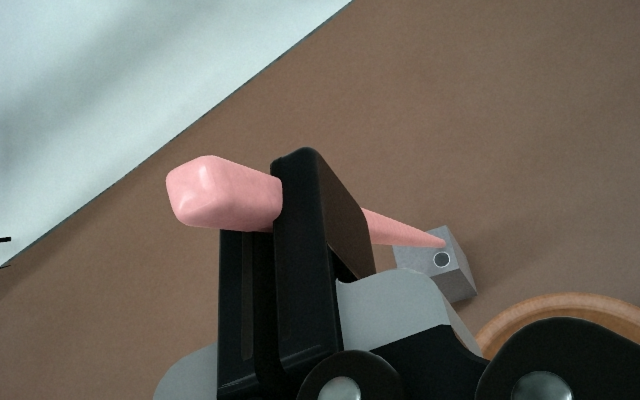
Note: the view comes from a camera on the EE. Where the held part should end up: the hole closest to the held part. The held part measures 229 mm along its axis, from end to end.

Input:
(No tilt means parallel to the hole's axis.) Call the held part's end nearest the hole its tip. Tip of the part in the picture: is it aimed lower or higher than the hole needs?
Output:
higher
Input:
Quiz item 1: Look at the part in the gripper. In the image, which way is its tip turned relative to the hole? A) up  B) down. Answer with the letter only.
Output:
A
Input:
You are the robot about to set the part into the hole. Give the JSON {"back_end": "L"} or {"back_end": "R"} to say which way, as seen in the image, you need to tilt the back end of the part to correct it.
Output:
{"back_end": "L"}
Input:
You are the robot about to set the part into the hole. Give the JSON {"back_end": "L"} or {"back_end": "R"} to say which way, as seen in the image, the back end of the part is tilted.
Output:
{"back_end": "R"}
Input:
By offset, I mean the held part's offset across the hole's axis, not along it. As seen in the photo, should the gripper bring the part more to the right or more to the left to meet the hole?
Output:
It should bring it more to the left.
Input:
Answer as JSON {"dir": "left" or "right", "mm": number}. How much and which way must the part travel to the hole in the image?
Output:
{"dir": "left", "mm": 1.6}
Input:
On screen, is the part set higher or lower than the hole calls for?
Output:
higher
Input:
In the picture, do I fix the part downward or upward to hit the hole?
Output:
Fix it downward in the picture.
